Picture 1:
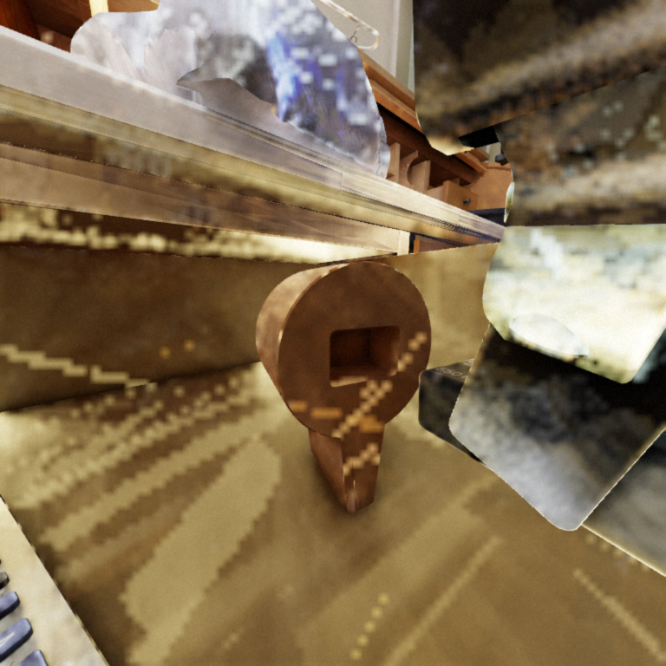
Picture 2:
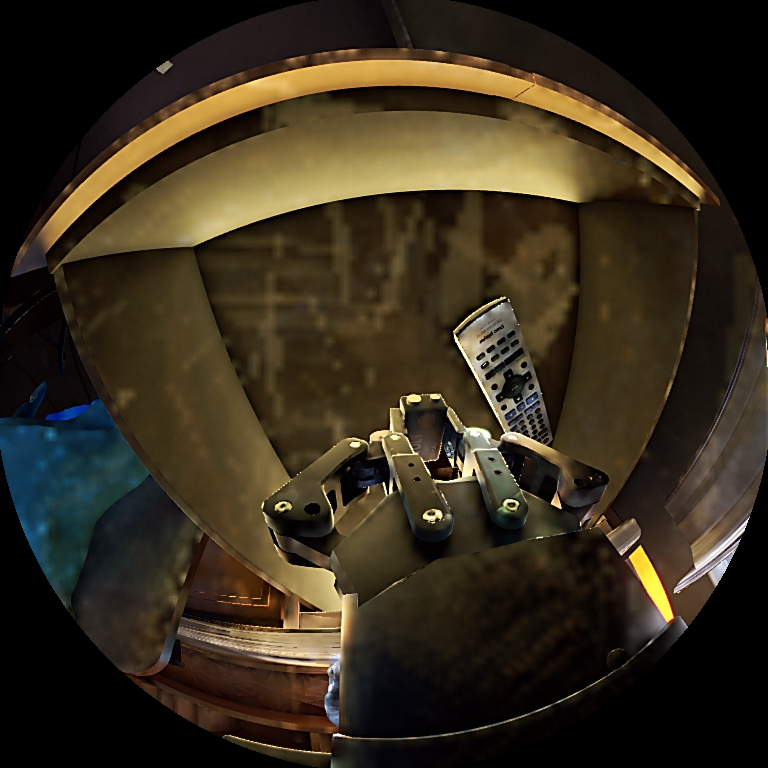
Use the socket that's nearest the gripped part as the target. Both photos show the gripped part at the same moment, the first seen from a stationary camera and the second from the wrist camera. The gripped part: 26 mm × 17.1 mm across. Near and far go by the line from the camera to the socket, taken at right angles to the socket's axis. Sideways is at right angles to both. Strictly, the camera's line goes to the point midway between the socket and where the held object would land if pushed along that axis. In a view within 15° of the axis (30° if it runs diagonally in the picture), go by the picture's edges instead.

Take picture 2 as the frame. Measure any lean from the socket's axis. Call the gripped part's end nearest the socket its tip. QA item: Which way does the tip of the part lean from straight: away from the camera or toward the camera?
The tip leans 3° away from the camera.
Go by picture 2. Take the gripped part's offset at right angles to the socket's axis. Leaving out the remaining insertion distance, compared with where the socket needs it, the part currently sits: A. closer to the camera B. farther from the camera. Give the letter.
B
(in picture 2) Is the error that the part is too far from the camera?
Yes
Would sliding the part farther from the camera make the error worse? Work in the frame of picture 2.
Yes
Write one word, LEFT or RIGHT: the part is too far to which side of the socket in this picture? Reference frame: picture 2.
LEFT
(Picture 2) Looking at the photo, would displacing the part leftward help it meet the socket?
No
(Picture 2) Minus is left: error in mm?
-19 mm
